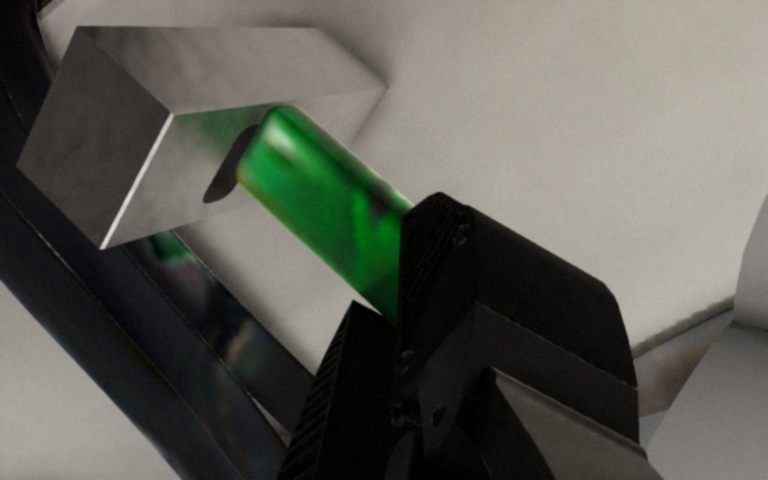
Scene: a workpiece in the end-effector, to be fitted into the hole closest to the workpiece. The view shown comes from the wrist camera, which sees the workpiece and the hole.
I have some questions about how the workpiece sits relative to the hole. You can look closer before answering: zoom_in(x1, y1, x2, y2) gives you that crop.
zoom_in(110, 20, 430, 340)
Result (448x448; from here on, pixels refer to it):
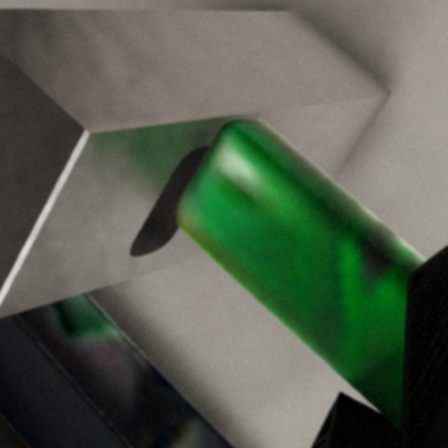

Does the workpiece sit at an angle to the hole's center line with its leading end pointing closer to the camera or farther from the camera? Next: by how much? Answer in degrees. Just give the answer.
Farther, 2°

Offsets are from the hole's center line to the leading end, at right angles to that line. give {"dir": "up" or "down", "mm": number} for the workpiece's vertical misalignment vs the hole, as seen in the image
{"dir": "up", "mm": 8.4}

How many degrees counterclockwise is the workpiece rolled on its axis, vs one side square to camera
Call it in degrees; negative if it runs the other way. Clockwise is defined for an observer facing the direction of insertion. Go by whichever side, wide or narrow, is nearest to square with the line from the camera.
29

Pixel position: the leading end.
(208,164)

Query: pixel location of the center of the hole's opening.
(175,201)

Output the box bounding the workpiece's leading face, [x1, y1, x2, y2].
[169, 112, 248, 214]

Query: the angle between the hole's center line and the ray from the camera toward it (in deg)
67°

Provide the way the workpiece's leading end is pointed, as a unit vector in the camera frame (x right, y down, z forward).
[-0.72, -0.65, 0.25]

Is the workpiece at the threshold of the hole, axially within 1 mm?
Yes

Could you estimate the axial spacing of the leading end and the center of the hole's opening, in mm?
0.4 mm
